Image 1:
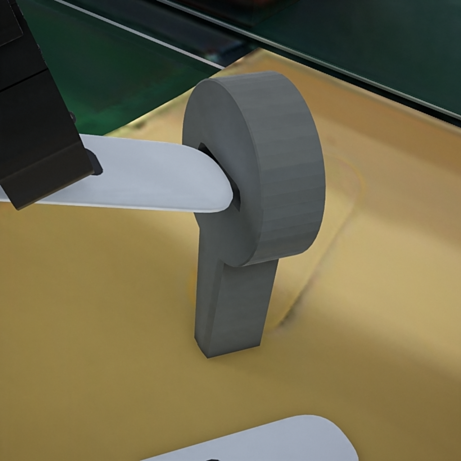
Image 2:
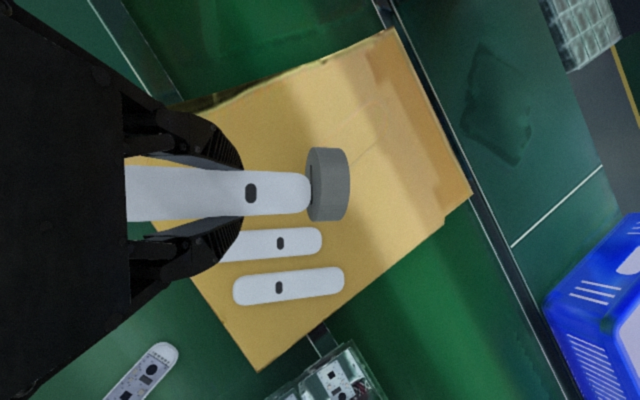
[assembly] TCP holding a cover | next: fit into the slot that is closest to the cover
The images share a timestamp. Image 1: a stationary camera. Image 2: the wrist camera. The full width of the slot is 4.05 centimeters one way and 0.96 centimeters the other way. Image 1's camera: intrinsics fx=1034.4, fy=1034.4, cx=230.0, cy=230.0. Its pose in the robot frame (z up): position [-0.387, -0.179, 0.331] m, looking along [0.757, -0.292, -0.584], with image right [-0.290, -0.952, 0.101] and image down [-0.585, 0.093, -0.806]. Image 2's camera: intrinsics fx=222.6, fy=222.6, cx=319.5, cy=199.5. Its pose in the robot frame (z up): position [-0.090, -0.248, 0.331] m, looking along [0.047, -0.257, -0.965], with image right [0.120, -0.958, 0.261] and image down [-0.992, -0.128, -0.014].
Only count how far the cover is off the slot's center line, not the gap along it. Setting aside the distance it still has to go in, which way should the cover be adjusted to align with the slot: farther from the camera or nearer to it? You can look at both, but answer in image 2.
Farther
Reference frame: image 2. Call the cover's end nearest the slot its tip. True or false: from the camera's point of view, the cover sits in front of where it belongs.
True
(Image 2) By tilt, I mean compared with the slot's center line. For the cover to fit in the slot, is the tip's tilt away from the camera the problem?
Yes
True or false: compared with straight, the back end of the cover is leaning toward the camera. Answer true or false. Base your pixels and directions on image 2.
true
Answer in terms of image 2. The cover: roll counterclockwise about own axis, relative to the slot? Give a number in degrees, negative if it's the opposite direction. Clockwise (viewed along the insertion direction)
-5.5
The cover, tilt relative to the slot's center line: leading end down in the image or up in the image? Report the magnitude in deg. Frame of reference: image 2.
Down, 0.3°
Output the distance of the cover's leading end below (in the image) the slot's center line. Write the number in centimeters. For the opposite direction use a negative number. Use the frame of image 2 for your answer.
0.8
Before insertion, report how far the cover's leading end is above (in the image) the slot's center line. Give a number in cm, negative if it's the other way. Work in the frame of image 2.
-0.8
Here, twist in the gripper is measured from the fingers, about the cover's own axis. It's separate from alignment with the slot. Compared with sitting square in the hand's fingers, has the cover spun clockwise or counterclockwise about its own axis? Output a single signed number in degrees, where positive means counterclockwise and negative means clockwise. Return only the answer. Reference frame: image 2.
-1.4
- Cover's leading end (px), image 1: (225, 178)
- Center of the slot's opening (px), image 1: (218, 173)
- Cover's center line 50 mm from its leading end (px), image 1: (107, 169)
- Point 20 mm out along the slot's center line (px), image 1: (171, 181)
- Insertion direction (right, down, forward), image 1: [0.90, -0.17, 0.40]
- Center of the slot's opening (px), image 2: (311, 184)
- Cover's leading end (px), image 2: (310, 192)
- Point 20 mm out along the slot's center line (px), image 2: (291, 184)
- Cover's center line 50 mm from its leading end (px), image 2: (260, 193)
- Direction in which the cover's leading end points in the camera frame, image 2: [0.86, -0.02, 0.51]
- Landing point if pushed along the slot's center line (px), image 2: (312, 192)
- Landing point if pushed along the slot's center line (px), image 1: (228, 178)
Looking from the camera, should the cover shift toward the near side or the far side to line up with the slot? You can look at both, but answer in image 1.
Far side
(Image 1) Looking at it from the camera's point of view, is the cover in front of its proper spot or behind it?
front
